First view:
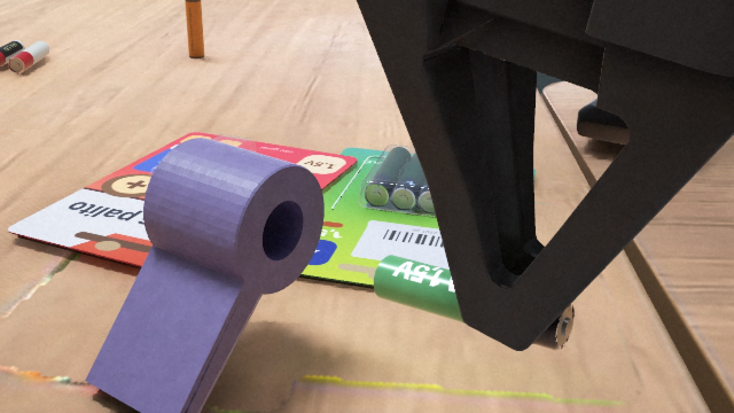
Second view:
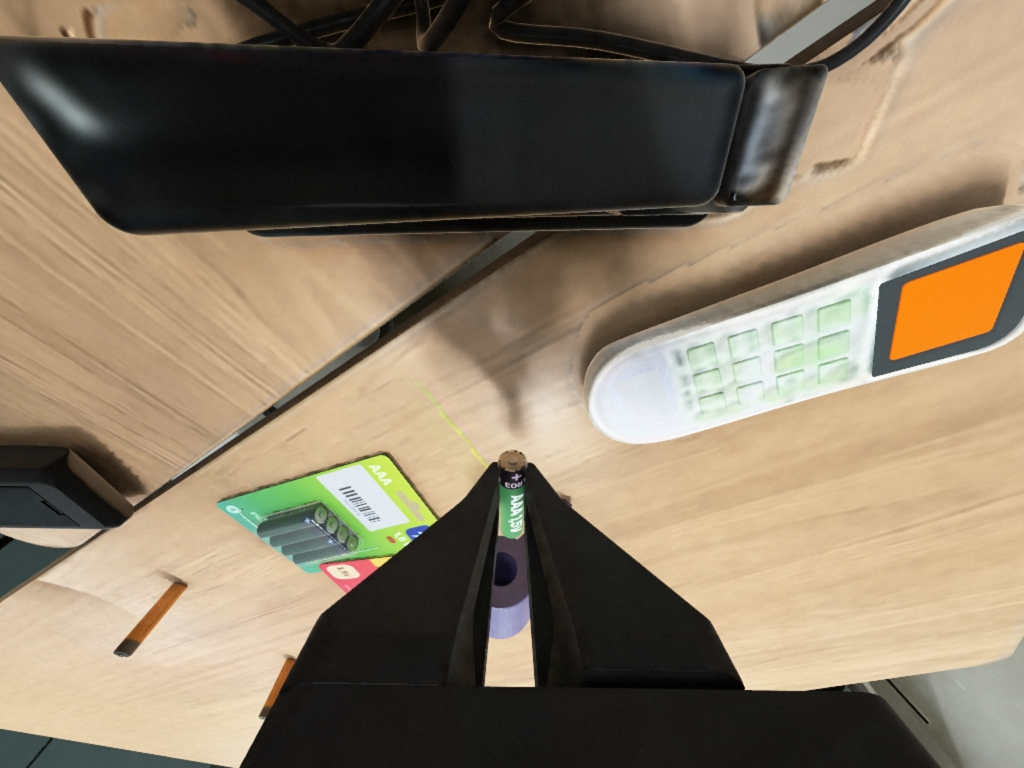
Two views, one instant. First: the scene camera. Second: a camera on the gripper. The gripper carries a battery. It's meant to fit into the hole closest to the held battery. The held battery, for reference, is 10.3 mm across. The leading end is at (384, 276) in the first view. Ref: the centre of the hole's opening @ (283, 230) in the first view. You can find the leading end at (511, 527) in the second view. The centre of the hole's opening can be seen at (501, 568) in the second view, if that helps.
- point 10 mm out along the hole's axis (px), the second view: (501, 557)
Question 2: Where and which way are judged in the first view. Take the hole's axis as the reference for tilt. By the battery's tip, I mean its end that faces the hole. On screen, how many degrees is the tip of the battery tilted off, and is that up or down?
3.6°, down
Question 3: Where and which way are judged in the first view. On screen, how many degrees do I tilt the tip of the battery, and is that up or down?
3.6°, up
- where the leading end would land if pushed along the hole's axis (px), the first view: (271, 235)
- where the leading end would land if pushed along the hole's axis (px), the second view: (510, 569)
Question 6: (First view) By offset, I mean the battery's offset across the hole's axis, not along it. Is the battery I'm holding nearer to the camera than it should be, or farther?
It's nearer than it should be.
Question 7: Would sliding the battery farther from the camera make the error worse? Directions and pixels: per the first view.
No
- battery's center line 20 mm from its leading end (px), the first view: (461, 297)
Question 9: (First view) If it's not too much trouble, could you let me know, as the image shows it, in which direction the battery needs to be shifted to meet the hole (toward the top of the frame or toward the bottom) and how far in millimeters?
Toward the top of the frame, 2.2 mm
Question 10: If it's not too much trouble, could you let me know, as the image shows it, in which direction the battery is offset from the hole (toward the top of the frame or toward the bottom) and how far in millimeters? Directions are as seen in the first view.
Toward the bottom of the frame, 2.2 mm
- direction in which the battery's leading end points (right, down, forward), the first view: [-0.82, -0.18, 0.55]
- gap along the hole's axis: 34.6 mm
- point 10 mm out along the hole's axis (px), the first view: (313, 241)
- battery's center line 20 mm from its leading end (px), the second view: (512, 500)
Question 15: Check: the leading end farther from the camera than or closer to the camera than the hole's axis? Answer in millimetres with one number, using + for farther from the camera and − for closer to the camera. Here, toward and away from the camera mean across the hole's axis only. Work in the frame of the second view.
-0.5
